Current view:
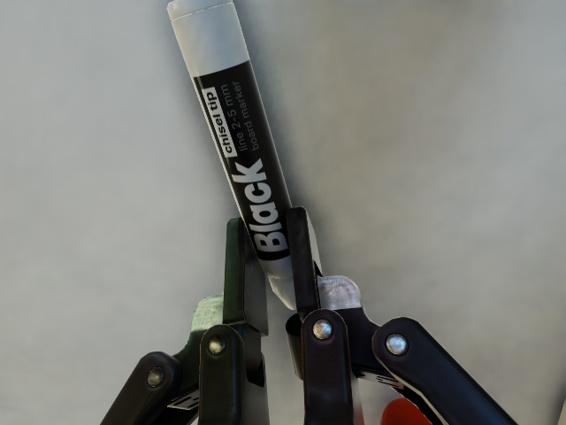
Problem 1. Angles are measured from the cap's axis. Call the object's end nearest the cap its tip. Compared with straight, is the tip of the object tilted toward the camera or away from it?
The tip is tilted 2.7° away from the camera.
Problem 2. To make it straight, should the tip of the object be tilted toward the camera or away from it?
The tip should be tilted 2.7° toward the camera.
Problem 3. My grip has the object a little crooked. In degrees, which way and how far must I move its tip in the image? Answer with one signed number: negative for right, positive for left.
1.6°
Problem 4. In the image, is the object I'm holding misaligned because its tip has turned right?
Yes
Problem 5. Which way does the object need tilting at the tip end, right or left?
Left
